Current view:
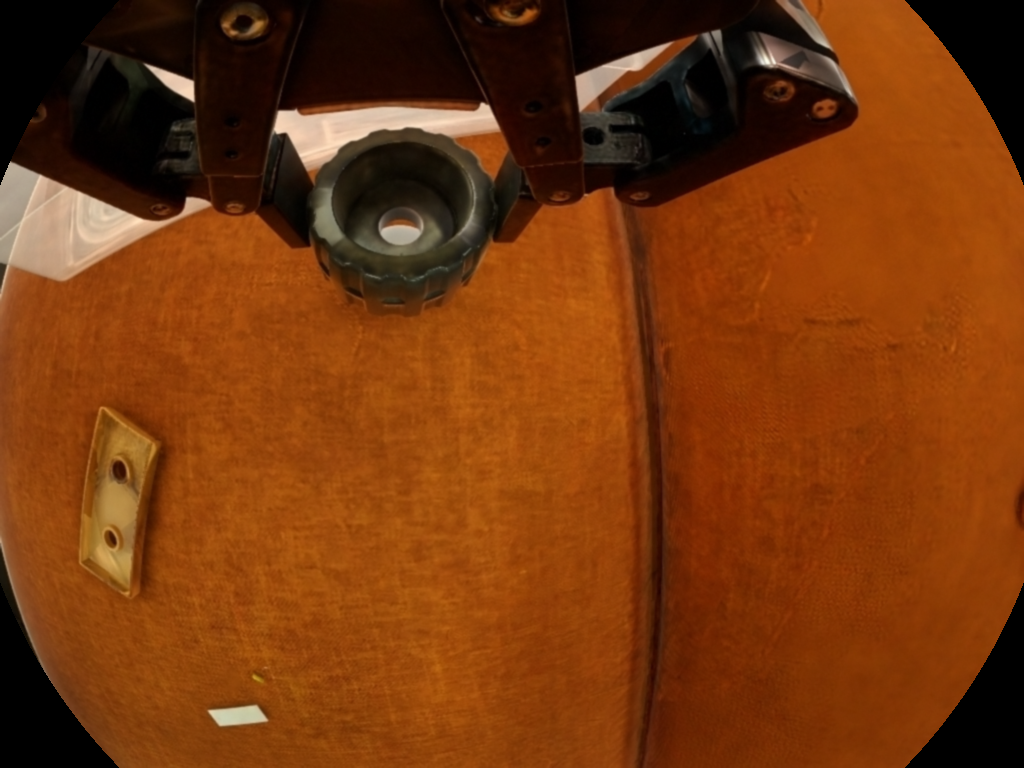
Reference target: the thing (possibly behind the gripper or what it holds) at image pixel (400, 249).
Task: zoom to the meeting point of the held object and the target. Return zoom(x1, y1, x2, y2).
zoom(290, 140, 510, 360)
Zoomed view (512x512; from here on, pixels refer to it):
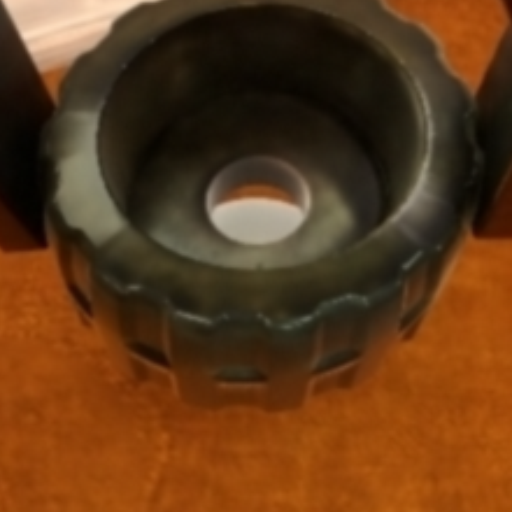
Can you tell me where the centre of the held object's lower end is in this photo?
(256, 229)
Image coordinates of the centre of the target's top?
(257, 255)
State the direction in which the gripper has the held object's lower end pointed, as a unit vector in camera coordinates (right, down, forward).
[-0.29, 0.10, 0.95]
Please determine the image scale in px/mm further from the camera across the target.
5.6
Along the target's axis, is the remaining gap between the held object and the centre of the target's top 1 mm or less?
no
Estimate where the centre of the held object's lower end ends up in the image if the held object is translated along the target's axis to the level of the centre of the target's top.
(255, 243)
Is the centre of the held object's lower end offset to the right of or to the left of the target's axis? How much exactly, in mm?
left, 0.5 mm
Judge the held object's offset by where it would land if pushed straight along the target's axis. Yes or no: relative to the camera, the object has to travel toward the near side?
Yes
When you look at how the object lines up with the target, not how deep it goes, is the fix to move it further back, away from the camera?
No
